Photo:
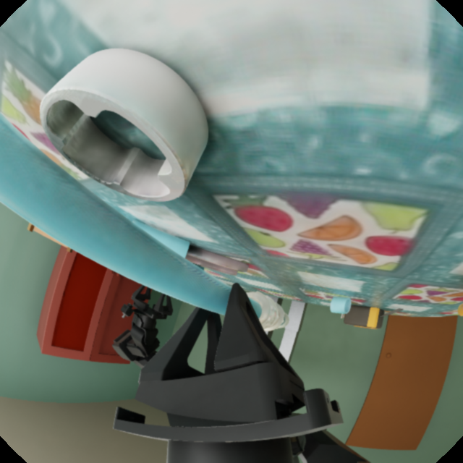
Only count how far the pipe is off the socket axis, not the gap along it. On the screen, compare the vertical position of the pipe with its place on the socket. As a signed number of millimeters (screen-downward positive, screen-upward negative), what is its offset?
+2.3 mm
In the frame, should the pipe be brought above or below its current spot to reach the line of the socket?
Above
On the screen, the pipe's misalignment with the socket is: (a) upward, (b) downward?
(b) downward
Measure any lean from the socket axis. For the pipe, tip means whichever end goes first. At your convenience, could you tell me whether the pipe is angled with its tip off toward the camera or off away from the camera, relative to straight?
Toward
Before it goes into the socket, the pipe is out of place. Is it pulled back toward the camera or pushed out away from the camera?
Pulled back
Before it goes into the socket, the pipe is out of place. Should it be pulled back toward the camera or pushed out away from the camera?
Pushed out
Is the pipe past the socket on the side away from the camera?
No
